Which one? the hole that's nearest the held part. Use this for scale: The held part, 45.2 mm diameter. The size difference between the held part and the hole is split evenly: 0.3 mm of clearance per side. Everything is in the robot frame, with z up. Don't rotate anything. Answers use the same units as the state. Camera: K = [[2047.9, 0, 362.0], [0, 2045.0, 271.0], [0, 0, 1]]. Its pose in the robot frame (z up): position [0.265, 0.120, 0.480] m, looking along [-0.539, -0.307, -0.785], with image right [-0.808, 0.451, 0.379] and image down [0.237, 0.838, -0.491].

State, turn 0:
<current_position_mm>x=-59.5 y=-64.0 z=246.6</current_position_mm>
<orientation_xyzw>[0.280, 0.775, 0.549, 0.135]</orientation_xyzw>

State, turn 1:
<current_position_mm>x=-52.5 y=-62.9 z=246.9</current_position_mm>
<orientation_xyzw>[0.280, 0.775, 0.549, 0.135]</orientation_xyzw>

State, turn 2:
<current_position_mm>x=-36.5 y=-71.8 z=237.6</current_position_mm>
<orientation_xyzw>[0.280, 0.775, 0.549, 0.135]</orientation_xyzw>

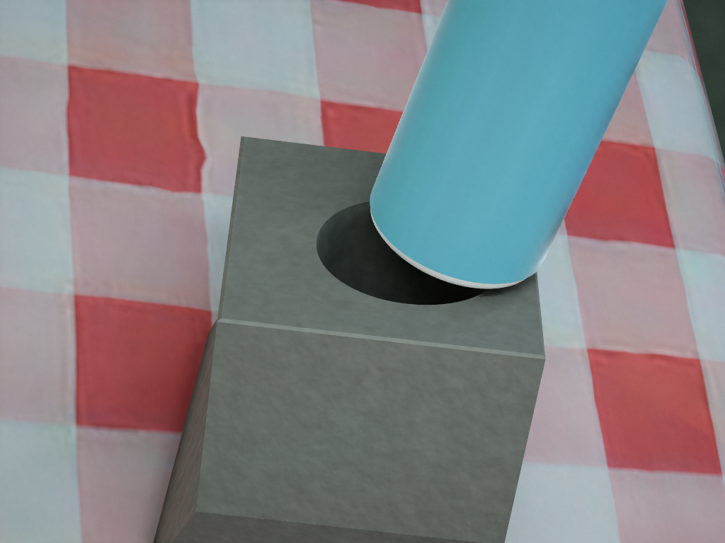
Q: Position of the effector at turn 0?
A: x=-59.5 y=-64.0 z=246.6
